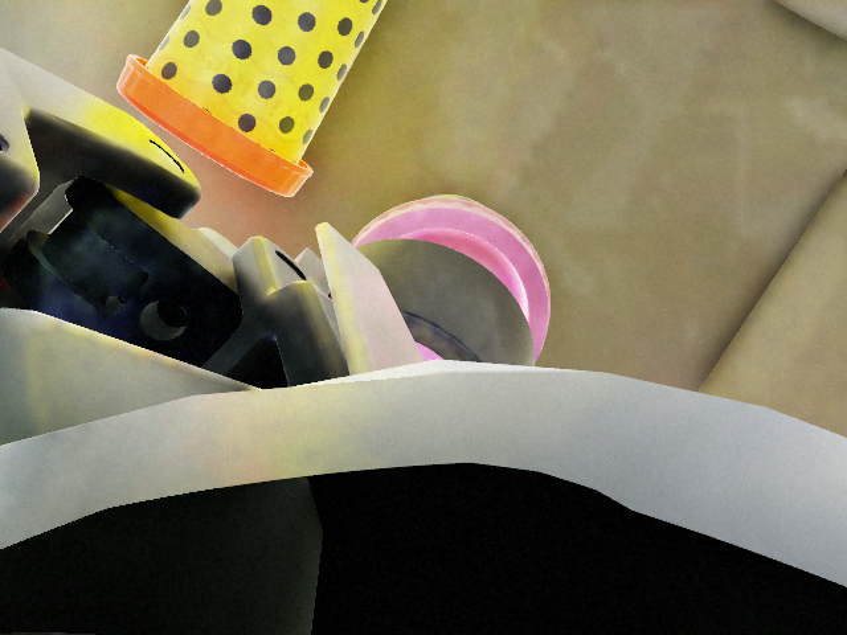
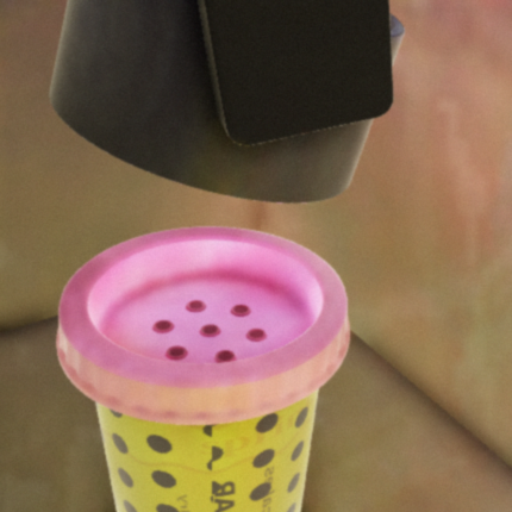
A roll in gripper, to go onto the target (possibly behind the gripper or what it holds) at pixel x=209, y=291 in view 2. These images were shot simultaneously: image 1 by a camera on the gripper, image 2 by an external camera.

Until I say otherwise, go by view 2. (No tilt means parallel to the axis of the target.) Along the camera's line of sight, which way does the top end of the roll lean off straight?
Away from the camera
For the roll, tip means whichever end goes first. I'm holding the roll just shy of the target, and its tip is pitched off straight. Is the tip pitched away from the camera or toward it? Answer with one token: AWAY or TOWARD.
TOWARD
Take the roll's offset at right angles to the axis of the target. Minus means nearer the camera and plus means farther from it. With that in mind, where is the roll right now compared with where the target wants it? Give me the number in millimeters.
-5.4 mm
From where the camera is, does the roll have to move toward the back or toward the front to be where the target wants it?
back
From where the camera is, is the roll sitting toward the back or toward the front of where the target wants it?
front
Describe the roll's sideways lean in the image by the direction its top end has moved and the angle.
Right, 15°
